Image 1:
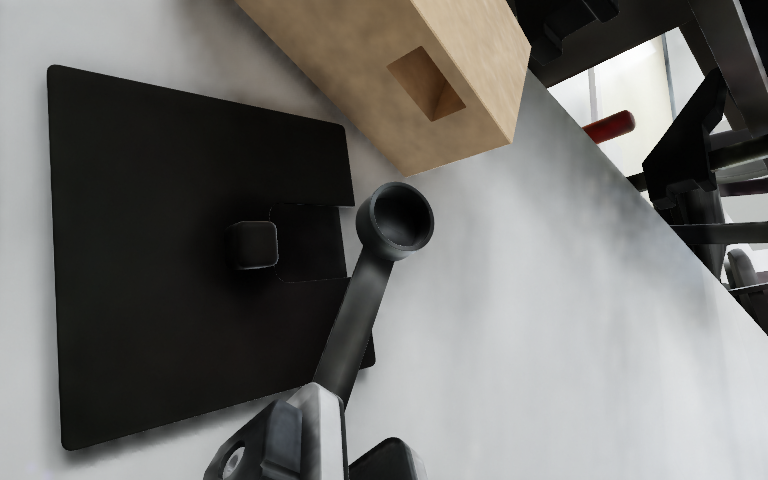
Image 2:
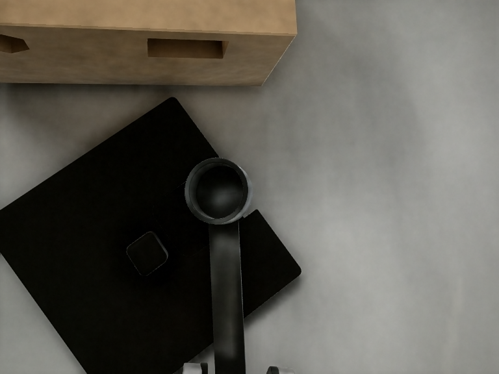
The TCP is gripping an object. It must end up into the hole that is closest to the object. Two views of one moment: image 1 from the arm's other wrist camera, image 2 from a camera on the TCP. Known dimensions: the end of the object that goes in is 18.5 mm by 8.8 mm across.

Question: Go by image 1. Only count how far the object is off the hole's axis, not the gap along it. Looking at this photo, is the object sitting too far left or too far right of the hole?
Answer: It's sitting too far right.
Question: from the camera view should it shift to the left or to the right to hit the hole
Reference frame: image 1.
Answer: to the left
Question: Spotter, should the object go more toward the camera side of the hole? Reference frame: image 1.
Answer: Yes
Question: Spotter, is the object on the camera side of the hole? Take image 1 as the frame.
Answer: No
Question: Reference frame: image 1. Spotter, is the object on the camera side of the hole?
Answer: No
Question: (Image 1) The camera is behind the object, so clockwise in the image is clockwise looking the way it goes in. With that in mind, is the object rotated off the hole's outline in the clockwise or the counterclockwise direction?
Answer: It's rotated off in the counterclockwise direction.
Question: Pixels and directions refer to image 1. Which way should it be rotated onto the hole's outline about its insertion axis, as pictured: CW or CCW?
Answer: CW
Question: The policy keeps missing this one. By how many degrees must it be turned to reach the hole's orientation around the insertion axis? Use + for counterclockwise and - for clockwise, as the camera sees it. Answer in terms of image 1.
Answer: -21°
